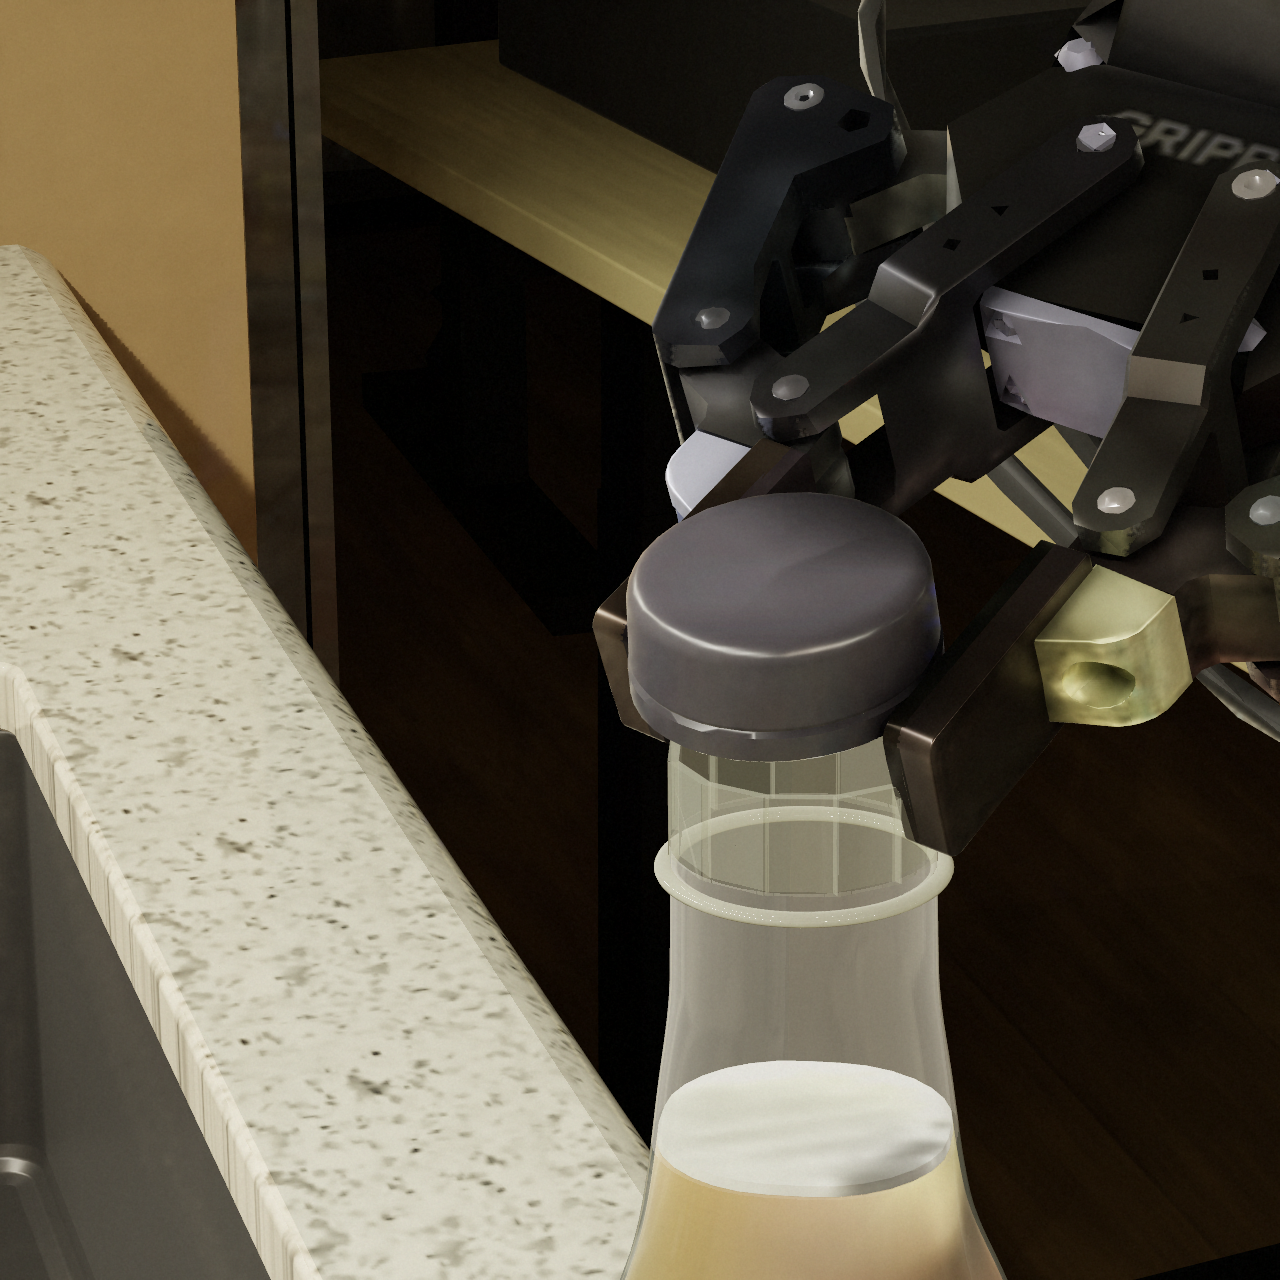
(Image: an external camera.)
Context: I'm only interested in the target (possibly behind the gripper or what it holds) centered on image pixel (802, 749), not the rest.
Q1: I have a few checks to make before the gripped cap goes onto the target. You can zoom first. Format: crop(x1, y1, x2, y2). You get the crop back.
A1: crop(470, 390, 1040, 960)
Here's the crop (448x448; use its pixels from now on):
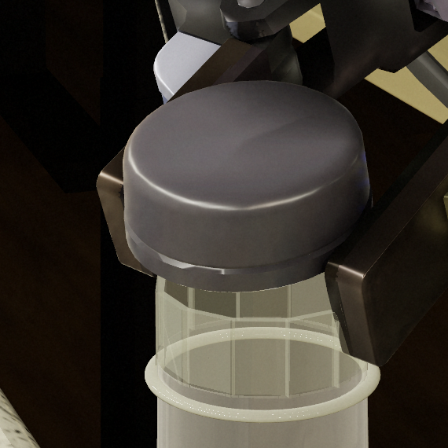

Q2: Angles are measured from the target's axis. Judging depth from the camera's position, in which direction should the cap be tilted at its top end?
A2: Away from the camera's position

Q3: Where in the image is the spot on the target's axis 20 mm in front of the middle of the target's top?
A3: (261, 165)

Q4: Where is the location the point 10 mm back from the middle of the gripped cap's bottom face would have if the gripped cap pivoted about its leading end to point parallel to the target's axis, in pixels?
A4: (250, 163)

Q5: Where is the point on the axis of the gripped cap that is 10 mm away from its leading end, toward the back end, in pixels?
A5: (245, 169)

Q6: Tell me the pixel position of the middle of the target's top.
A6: (261, 282)

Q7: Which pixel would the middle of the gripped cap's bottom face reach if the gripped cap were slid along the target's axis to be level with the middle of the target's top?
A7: (250, 280)

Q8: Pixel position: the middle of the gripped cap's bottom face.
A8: (250, 222)

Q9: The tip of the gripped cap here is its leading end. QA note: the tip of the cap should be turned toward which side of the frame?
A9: Left

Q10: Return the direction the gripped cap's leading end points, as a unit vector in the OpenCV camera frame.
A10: [0.09, 0.84, 0.54]

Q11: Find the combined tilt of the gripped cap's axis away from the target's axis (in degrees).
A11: 14.2
